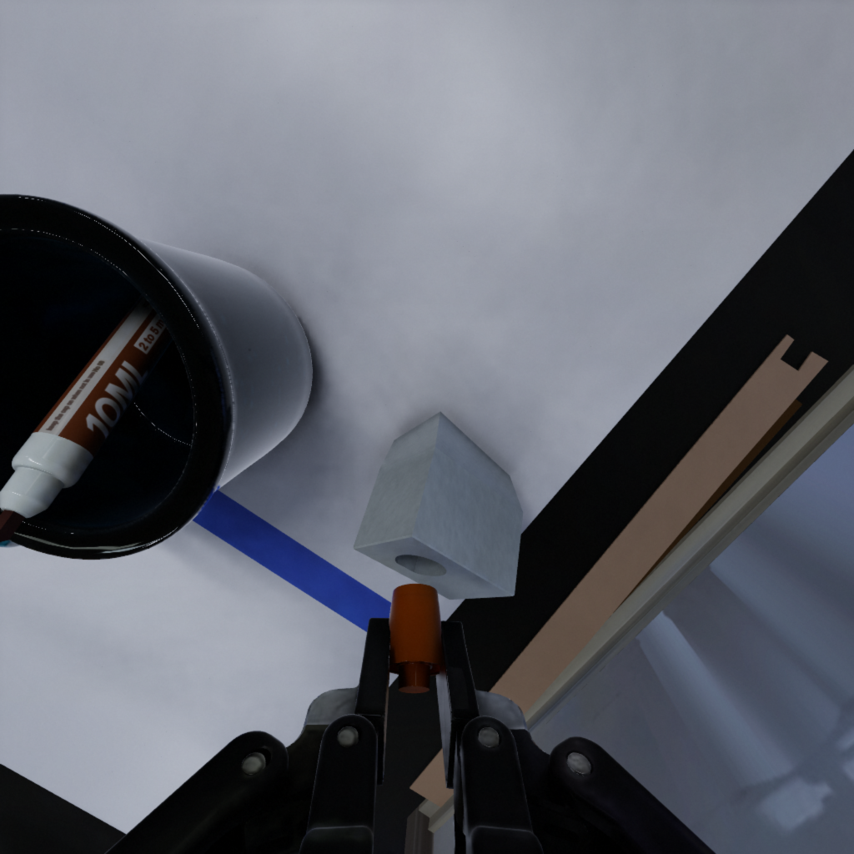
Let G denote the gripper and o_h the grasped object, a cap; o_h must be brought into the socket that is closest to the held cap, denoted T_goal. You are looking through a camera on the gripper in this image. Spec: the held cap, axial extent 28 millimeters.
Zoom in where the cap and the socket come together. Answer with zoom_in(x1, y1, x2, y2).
zoom_in(280, 510, 480, 710)
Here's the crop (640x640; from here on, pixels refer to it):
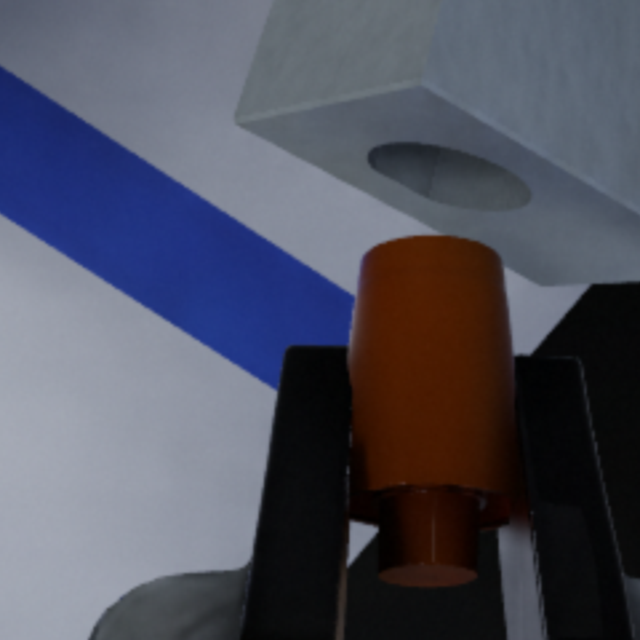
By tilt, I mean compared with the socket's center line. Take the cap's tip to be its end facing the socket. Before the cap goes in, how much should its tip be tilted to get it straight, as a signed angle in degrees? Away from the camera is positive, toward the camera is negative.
-7°
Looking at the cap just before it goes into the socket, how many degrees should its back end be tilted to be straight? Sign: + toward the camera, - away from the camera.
-7°
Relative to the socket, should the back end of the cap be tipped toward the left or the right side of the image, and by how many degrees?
Toward the left side, 13 degrees
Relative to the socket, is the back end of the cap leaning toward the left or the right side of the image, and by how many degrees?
Toward the right side, 13 degrees
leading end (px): (431, 262)
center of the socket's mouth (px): (448, 178)
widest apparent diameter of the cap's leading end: 145 px
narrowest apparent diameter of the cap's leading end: 57 px
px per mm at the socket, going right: 9.1
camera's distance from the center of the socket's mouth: 16.0 cm
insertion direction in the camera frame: [0.22, -0.78, 0.58]
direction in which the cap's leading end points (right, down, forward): [-0.01, -0.74, 0.67]
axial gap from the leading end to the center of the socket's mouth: 10.0 mm
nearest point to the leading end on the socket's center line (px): (427, 269)
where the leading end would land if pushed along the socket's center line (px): (454, 169)
